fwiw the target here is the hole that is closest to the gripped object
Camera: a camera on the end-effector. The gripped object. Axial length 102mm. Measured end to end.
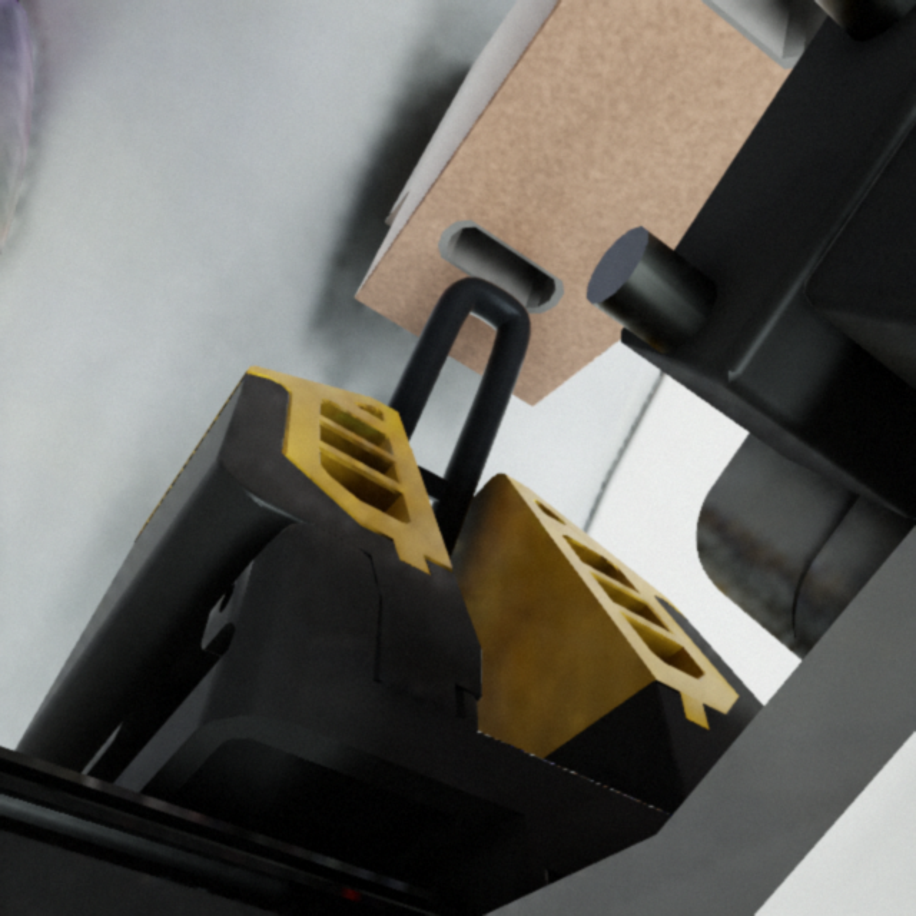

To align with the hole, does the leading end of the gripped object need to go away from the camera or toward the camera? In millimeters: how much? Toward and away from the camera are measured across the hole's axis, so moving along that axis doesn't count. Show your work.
Leading end at [496, 290], hole at [501, 269]
Gap along the axis ≈ 3.8 mm
Pushed straight in, it lands at [502, 276]
Its miss has a component of 6.7 px away from the camera
Scale that way ≈ 3.74 px/mm
Offset = 6.7 / 3.74 = 1.8 mm
So: toward, 1.8 mm
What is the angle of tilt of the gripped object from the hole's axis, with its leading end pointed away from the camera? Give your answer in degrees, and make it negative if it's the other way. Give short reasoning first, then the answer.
If it were straight, the gripped object would be seen about 47° from end-on
It's seen about 60° from end-on
Its tail end leans 60 - 47 = 13° away from the camera, so its leading end points toward the camera
So: -13
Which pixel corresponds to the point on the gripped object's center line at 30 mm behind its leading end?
[439, 426]
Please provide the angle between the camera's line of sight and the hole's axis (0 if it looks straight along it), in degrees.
45°
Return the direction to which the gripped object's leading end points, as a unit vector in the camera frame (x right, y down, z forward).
[0.36, -0.88, 0.32]
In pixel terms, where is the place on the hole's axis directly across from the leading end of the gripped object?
[495, 282]
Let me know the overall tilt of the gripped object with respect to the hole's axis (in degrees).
13°
